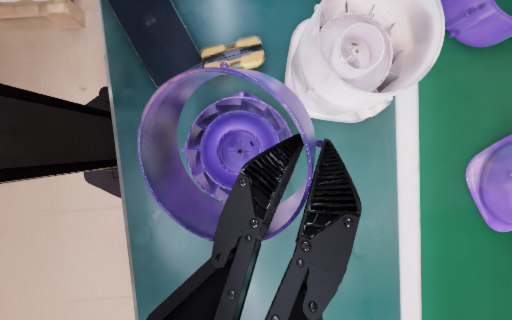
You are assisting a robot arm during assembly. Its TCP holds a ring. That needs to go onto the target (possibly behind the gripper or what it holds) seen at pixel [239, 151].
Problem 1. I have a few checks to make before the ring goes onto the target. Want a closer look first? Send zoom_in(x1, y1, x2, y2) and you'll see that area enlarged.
zoom_in(100, 30, 390, 320)
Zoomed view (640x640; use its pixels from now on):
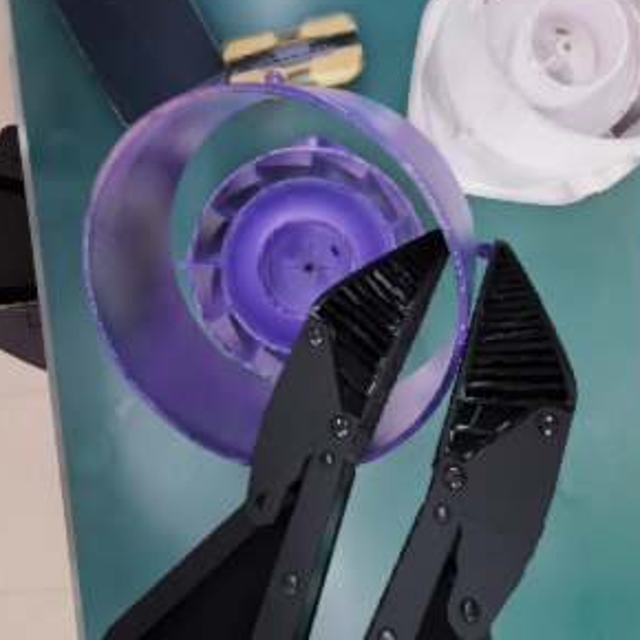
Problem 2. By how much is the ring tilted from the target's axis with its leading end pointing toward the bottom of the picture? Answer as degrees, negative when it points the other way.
-15
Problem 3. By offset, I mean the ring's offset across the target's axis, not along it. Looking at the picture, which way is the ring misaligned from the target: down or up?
Up
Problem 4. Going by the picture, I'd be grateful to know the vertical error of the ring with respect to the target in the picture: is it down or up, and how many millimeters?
Up, 3.0 mm
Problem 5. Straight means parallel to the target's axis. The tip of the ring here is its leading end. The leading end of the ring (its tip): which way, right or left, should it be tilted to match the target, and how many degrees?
Left, 15°
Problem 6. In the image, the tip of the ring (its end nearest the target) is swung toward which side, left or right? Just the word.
right
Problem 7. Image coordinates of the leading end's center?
x=308, y=262
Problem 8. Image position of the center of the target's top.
x=307, y=268
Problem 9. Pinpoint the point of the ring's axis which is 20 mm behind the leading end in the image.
x=291, y=277
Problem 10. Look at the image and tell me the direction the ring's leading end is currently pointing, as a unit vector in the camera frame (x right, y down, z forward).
[0.23, -0.31, 0.92]
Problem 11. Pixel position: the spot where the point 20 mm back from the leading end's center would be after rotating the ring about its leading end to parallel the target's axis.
x=305, y=263
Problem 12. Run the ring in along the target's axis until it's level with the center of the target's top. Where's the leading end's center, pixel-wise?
x=313, y=262
